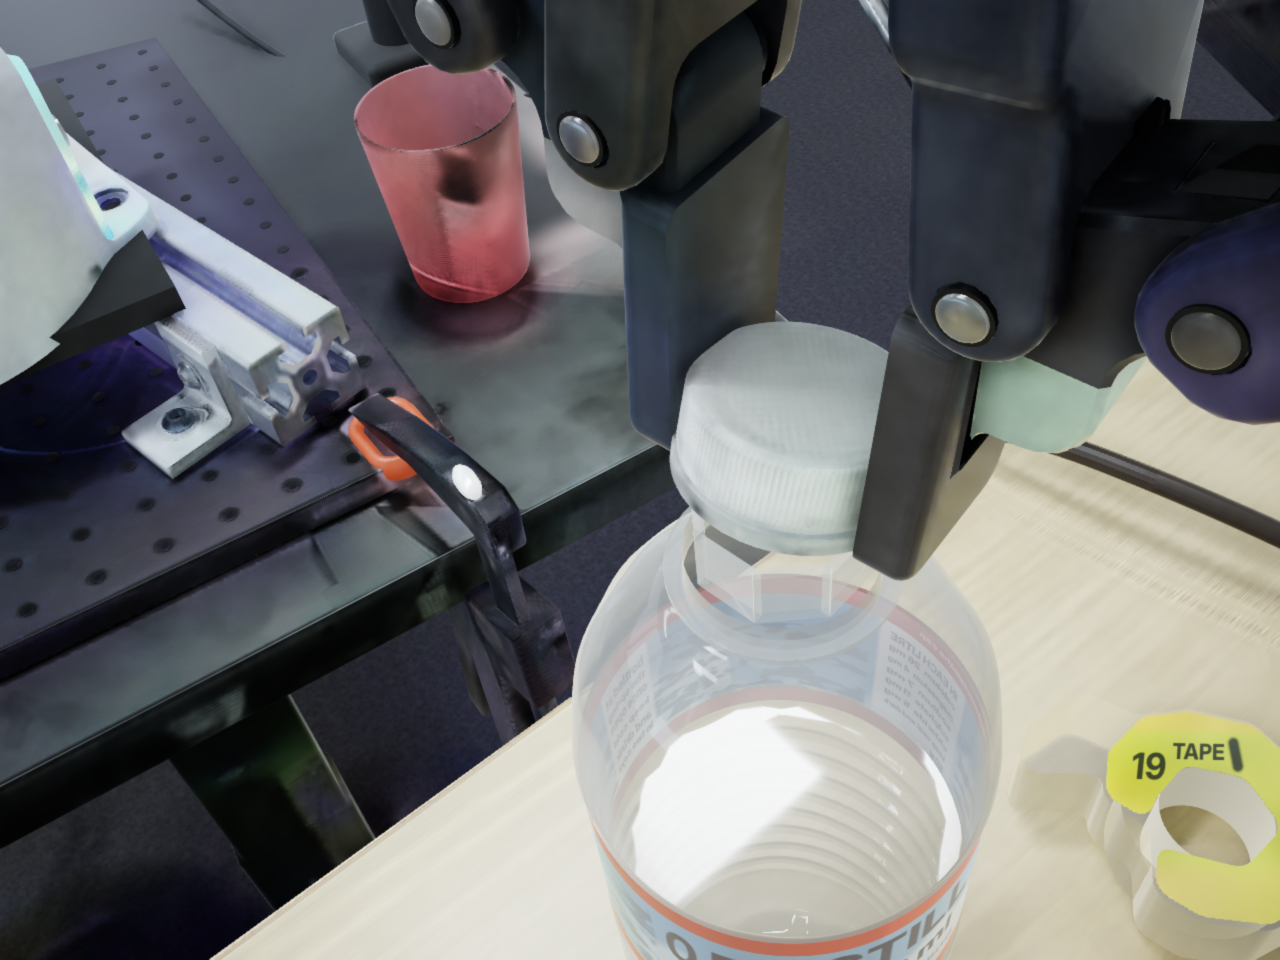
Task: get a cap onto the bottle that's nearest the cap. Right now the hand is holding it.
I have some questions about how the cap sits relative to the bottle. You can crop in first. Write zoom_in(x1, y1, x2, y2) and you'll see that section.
zoom_in(610, 310, 930, 630)
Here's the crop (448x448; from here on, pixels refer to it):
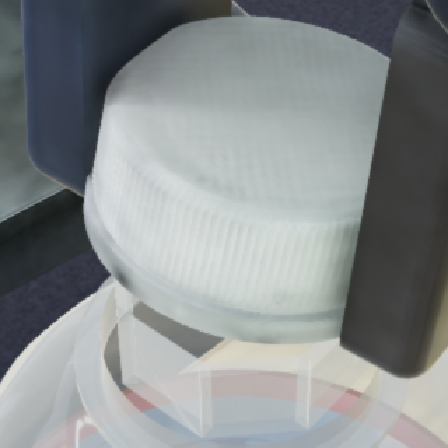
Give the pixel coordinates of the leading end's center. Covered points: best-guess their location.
[253, 224]
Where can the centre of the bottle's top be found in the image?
[241, 272]
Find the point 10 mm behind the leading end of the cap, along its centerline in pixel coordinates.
[272, 131]
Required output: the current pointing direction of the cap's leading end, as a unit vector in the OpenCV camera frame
[-0.08, 0.74, 0.67]
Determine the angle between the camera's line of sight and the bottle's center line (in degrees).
40.8 degrees
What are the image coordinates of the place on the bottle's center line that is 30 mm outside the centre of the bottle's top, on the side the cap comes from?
[240, 4]
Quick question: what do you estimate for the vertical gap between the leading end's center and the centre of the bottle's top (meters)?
0.005 m
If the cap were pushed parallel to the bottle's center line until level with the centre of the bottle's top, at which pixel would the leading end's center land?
[252, 260]
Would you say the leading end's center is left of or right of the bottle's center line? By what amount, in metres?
Right, 0.001 m
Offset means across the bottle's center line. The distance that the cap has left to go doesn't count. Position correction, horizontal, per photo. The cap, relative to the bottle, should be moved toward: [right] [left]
Left
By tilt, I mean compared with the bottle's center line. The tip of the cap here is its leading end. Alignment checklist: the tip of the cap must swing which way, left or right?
right
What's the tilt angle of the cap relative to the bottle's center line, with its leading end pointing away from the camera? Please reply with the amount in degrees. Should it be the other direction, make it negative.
-6.6
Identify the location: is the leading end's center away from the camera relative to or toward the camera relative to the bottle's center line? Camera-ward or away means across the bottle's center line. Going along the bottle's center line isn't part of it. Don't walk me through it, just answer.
Away
